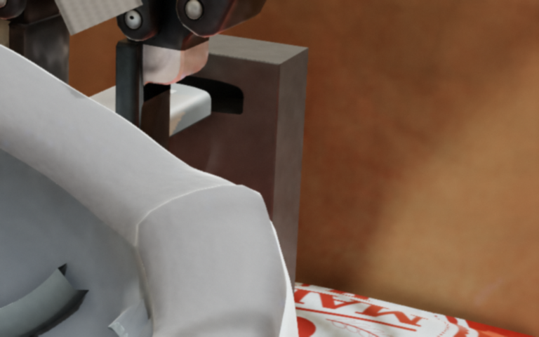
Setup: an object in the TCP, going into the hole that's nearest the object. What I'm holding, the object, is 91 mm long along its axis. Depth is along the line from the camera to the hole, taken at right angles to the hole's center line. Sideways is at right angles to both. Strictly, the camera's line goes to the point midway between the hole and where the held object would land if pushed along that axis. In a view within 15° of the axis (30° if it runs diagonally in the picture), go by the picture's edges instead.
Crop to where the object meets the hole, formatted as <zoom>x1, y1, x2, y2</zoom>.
<zoom>60, 0, 250, 190</zoom>
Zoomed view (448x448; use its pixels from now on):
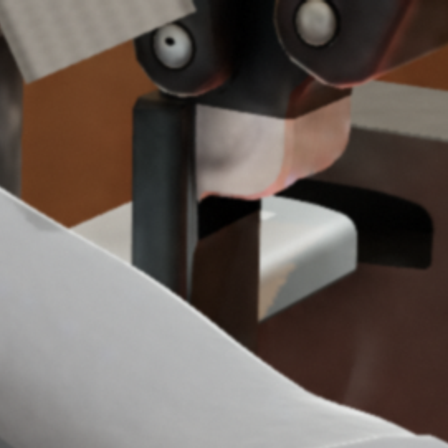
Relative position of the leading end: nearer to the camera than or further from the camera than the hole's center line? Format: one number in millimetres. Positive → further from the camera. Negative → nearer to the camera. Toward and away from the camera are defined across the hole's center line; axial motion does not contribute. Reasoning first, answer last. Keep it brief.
Leading end at (257, 226), hole at (328, 220)
Gap along the axis ≈ 10.2 mm
Pushed straight in, it lands at (290, 209)
Its miss has a component of 27.4 px further from the camera
Scale that way ≈ 6.22 px/mm
Offset = 27.4 / 6.22 = 4.4 mm
Final answer: 4.4
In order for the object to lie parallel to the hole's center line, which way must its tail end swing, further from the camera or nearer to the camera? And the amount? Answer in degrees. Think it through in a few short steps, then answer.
If it were straight, the object would be seen about 31° from end-on
It's seen about 32° from end-on
Its tail end leans 32 - 31 = 1° further from the camera, so its leading end points nearer to the camera
Final answer: 1 degree nearer
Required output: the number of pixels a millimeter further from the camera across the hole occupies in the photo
6.2
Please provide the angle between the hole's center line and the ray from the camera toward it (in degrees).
30
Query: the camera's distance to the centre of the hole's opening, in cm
42.6 cm
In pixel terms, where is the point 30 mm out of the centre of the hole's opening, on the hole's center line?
(226, 275)
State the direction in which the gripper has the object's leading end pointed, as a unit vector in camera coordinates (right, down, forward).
[0.40, -0.28, 0.87]
